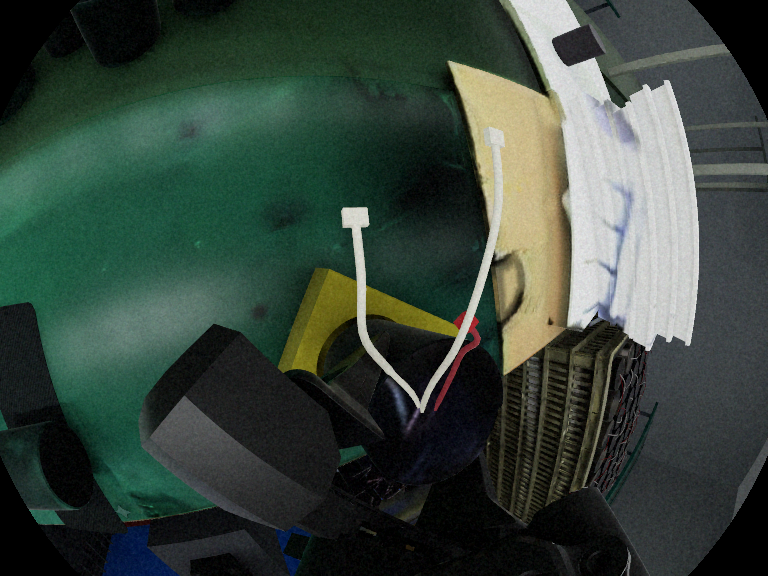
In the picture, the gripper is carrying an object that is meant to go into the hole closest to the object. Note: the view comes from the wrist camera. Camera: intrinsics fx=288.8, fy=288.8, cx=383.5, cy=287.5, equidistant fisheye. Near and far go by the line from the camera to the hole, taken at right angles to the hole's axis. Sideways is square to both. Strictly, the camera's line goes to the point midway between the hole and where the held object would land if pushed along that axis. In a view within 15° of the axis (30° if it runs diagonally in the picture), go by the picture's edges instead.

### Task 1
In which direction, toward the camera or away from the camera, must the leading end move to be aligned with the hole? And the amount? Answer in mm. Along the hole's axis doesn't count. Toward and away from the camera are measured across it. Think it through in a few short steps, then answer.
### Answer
Leading end at (372, 368), hole at (367, 366)
Gap along the axis ≈ 7.8 mm
Pushed straight in, it lands at (368, 365)
Its miss has a component of 0.1 px away from the camera
Scale that way ≈ 1.08 px/mm
Offset = 0.1 / 1.08 = 0.1 mm
Answer: 0.1 mm toward
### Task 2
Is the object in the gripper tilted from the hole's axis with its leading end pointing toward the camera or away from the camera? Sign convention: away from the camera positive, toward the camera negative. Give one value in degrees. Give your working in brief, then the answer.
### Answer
If it were straight, the object would be seen about 33° from end-on
It's seen about 24° from end-on
Its rear end leans 33 - 24 = 9° toward the camera, so its leading end points away from the camera
Answer: +9
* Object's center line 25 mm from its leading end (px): (384, 377)
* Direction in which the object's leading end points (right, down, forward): [-0.37, 0.02, 0.93]
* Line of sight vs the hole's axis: 32 degrees
